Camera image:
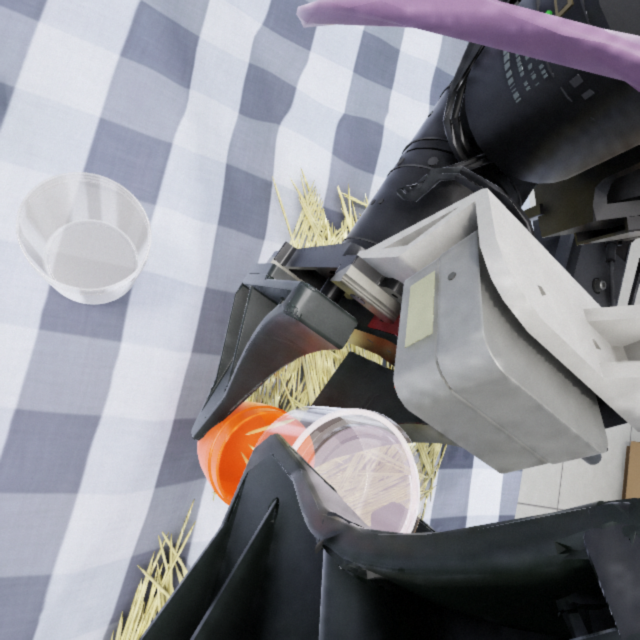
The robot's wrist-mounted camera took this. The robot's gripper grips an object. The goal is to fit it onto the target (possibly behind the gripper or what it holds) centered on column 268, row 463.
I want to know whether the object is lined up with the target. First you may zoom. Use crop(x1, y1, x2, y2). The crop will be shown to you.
crop(190, 390, 420, 620)
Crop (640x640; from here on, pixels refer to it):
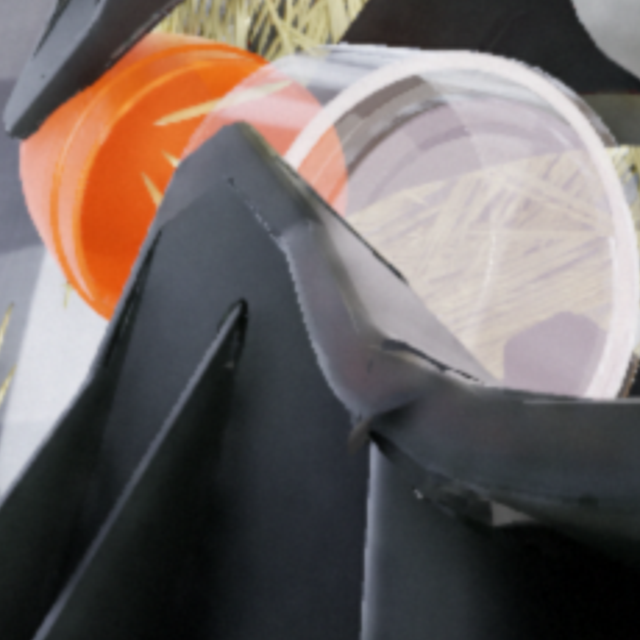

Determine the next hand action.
Tilt the object's rear end 4° toward the bottom of the picture, pivoting on its leading end. Shift the object 2 mm left and 5 mm toward the bottom of the picture. Then slide it straight on.
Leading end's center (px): [337, 237]
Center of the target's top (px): [218, 205]
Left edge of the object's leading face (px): [154, 264]
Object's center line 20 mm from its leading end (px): [417, 270]
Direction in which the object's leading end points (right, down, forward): [-0.47, 0.13, 0.88]
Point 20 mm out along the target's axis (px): [266, 239]
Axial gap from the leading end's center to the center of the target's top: 38 mm
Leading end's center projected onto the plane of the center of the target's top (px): [233, 173]
